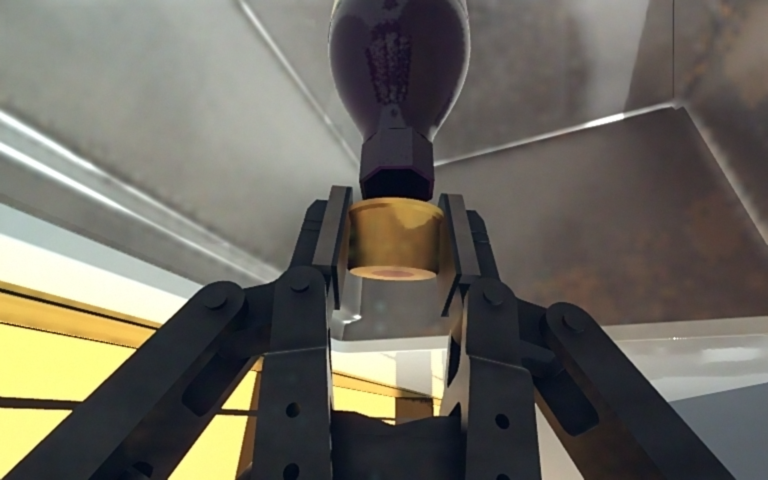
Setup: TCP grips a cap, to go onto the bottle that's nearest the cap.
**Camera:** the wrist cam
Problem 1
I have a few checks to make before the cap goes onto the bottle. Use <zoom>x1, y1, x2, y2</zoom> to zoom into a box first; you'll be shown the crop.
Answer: <zoom>310, 120, 500, 310</zoom>
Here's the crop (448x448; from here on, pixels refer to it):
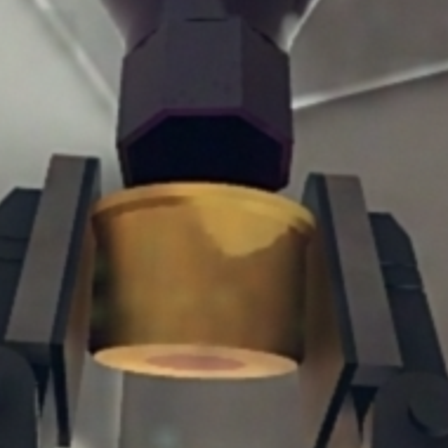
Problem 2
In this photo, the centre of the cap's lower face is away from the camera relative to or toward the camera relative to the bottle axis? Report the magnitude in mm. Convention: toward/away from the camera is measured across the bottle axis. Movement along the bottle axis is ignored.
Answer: Away, 5.9 mm
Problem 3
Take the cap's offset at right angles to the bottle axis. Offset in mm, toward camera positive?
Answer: -5.9 mm
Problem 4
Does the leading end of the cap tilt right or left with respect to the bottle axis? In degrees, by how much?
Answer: Right, 1°
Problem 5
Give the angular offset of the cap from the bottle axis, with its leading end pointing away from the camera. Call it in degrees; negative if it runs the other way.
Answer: -14
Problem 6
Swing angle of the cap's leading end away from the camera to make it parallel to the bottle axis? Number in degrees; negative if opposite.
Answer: 14
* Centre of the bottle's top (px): [205, 165]
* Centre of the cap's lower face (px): [201, 226]
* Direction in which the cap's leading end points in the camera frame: [0.05, -0.97, 0.25]
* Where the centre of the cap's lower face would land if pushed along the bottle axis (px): [201, 190]
